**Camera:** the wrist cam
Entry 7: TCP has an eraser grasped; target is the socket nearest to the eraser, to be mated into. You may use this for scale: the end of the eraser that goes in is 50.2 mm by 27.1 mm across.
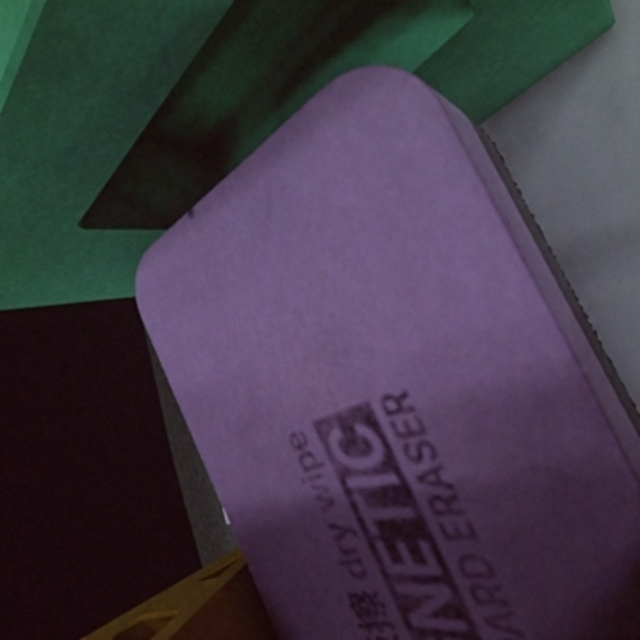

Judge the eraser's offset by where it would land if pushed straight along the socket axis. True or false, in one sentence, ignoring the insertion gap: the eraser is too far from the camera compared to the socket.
True, it is too far from the camera.
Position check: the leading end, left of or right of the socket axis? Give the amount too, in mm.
0 mm
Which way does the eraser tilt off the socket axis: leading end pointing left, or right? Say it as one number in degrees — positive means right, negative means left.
-1
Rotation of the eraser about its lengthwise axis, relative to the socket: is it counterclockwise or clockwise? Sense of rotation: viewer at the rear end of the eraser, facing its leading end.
Clockwise
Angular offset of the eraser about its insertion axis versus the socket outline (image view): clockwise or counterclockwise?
clockwise
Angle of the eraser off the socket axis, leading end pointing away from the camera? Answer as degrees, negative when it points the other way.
-3
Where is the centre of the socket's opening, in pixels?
[263, 127]
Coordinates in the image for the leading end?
[286, 178]
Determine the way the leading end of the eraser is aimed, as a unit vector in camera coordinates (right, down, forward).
[-0.43, -0.90, 0.10]
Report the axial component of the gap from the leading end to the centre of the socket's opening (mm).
6
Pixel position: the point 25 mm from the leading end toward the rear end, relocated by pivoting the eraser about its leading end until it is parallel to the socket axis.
[357, 335]
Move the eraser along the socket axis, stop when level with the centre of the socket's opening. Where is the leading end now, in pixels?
[271, 143]
